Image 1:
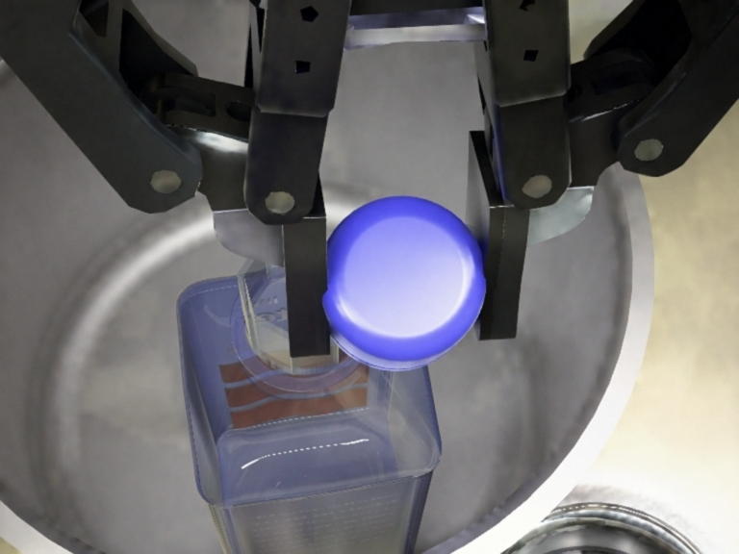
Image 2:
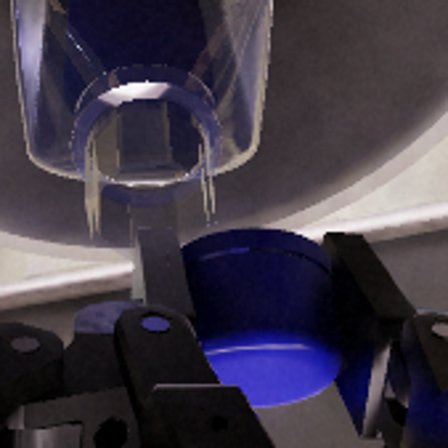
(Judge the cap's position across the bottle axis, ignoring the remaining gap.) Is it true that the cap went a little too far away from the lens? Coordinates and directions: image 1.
No
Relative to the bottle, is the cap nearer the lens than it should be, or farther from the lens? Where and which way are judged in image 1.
Nearer
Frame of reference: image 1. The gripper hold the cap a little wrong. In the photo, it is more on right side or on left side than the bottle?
Right side
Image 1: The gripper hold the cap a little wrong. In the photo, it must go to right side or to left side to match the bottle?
Left side
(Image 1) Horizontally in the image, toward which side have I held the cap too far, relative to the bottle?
The right.
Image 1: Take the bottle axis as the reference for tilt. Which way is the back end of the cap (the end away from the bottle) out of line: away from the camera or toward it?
Toward it
